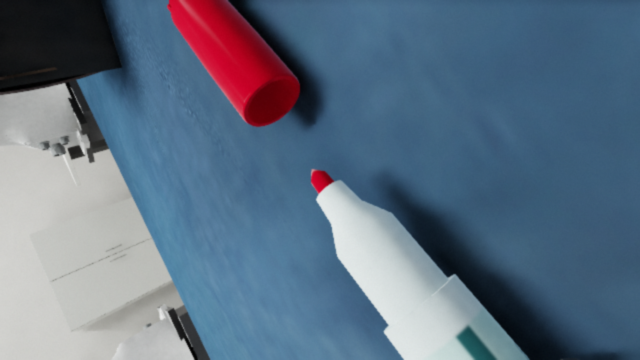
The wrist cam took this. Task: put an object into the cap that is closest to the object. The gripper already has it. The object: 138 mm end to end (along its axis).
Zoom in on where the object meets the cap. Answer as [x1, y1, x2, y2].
[170, 30, 480, 340]
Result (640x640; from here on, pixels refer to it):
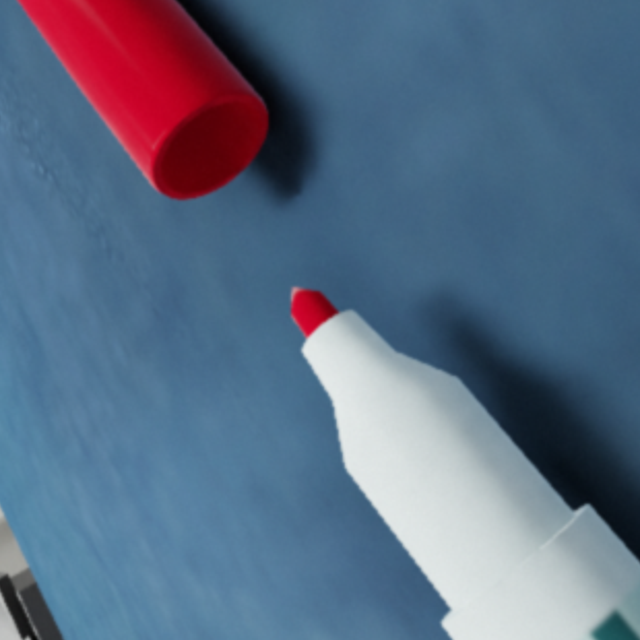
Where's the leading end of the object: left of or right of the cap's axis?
left
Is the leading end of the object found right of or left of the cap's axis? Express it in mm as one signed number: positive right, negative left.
-2.6
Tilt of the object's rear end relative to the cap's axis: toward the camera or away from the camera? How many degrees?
0°
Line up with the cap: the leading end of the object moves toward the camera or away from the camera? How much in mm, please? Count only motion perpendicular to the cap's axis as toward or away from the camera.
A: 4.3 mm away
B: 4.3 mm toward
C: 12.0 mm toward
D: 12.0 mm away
A
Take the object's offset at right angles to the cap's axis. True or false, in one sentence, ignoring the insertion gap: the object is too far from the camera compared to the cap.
False, it is not too far from the camera.
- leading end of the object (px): [292, 287]
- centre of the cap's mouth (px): [212, 149]
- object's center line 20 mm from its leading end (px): [412, 436]
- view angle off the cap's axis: 56°
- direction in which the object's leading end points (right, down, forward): [-0.59, -0.73, 0.35]
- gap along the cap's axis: 22.5 mm
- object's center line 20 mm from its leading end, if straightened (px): [410, 437]
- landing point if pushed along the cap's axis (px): [182, 146]
